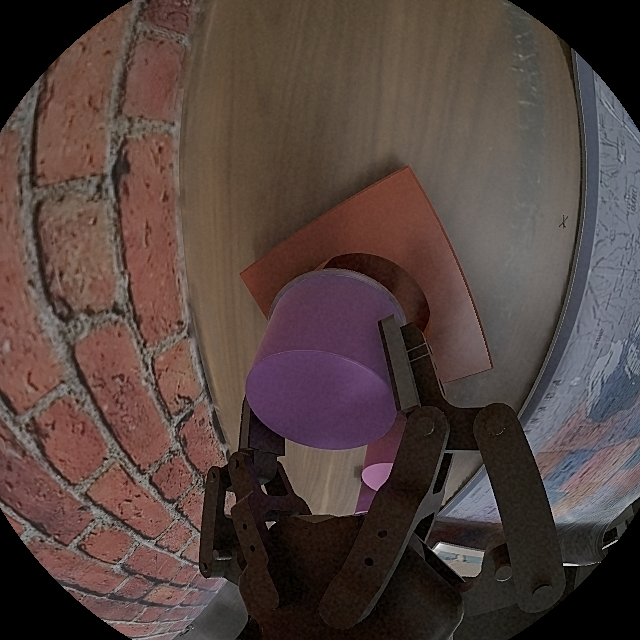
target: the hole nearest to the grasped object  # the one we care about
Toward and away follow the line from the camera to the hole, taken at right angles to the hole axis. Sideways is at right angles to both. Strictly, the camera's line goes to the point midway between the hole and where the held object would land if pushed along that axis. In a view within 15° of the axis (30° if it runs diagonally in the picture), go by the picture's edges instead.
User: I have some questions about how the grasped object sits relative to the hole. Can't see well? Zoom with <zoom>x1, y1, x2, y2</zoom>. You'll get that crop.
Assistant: <zoom>260, 210, 520, 470</zoom>
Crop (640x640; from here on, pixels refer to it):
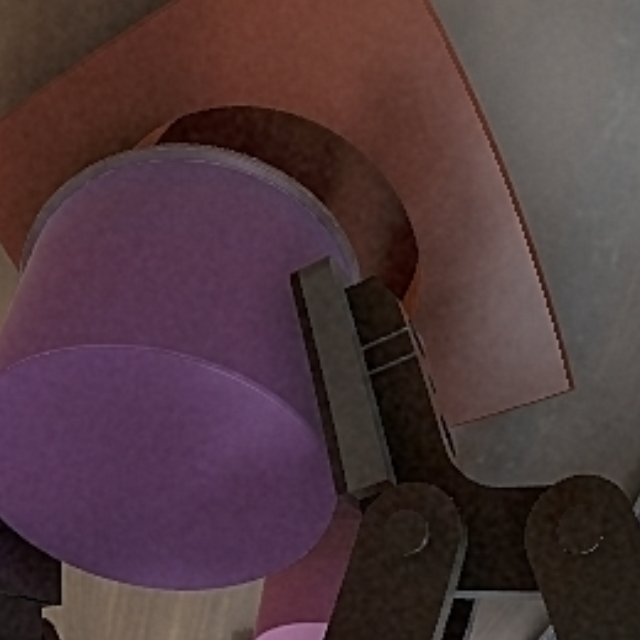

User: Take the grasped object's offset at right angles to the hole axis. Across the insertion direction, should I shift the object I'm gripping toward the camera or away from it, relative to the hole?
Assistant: I should shift it toward the camera.

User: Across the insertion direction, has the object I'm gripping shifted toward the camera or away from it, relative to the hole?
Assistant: It has shifted away from the camera.

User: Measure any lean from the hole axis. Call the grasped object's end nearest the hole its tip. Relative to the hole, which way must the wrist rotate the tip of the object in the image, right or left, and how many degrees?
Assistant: Right, 12 degrees

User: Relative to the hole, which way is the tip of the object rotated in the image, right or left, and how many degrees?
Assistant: Left, 12 degrees
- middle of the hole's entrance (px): [248, 275]
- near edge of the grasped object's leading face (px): [273, 164]
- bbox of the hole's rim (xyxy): [96, 105, 419, 411]
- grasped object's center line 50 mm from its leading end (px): [145, 483]
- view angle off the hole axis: 30°
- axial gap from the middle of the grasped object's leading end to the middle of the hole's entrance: 13.3 mm
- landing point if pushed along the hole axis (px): [206, 279]
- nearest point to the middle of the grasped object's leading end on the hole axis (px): [233, 302]
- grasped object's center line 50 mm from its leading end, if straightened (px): [83, 454]
